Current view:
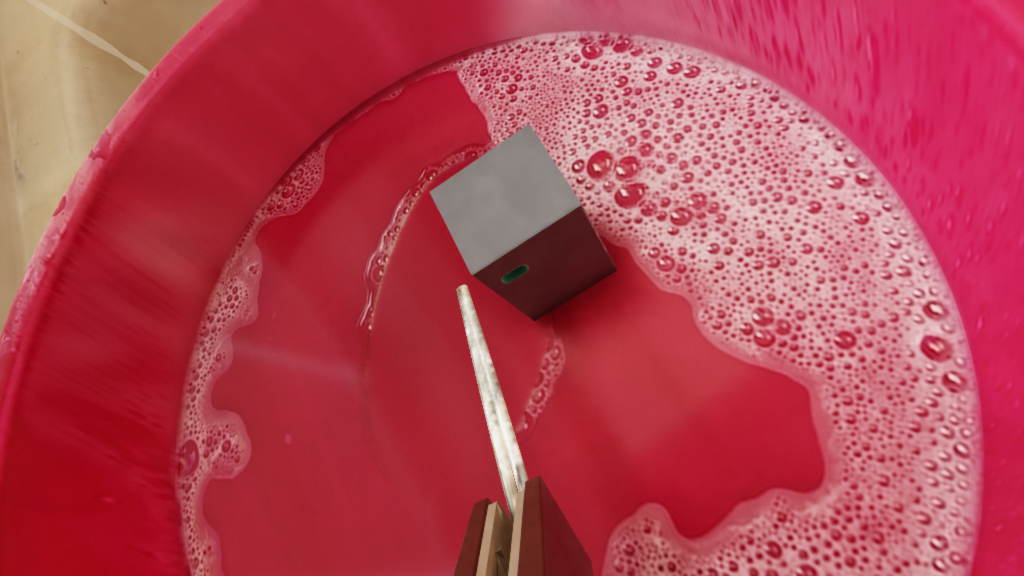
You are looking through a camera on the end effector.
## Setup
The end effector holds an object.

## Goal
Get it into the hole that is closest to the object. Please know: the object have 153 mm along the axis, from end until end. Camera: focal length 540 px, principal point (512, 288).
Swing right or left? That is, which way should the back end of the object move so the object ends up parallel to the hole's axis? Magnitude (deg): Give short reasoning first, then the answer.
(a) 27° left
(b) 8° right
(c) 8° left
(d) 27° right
Leading end at (461, 286)
50 mm back along its center line: (510, 465)
If it were straight, that would be at (545, 458)
The difference has a component of 30.7 px left
At about 4.43 px/mm, that's 30.7 / 4.43 = 6.9 mm
Its back end leans asin(6.9 / 50) = 8° that way, so its leading end points right
So: b

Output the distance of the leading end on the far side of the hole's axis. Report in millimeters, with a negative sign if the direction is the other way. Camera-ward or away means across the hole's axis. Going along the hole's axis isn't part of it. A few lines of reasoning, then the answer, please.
Leading end at (461, 286), hole at (515, 274)
Gap along the axis ≈ 2.8 mm
Pushed straight in, it lands at (457, 278)
Its miss has a component of 22.3 px closer to the camera
Scale that way ≈ 1.59 px/mm
Offset = 22.3 / 1.59 = 14.0 mm
So: -14.0

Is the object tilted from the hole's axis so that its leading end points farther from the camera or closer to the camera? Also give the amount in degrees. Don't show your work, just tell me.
Farther, 9°

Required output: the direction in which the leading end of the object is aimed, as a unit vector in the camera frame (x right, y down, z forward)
[-0.27, -0.78, 0.56]

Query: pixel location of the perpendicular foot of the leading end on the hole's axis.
(519, 281)
